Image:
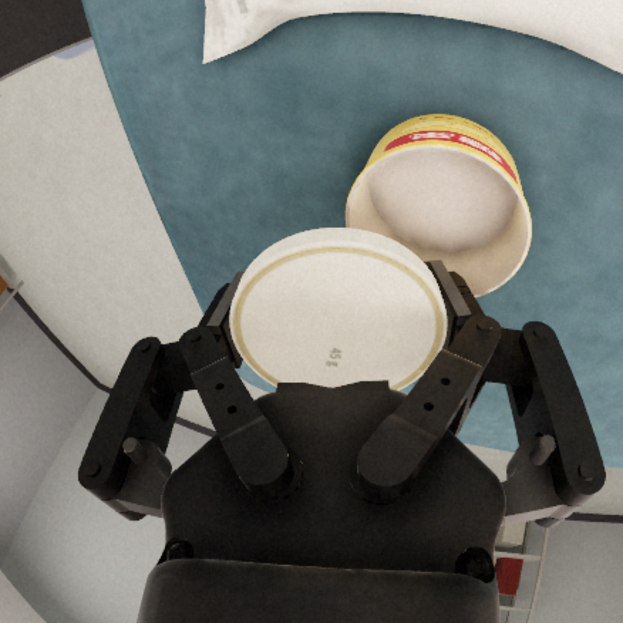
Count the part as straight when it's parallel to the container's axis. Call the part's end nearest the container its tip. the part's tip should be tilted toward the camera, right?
yes
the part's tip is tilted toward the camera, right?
no
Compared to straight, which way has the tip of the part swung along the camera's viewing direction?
Away from the camera
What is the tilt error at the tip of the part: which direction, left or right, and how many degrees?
Left, 14°
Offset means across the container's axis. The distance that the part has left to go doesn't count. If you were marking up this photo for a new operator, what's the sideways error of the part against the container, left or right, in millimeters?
Left, 25.9 mm
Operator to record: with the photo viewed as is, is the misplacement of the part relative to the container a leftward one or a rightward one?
Leftward
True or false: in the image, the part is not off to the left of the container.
False
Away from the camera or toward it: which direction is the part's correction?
Toward the camera.
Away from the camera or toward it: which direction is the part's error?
Away from the camera.
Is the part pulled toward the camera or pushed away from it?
pushed
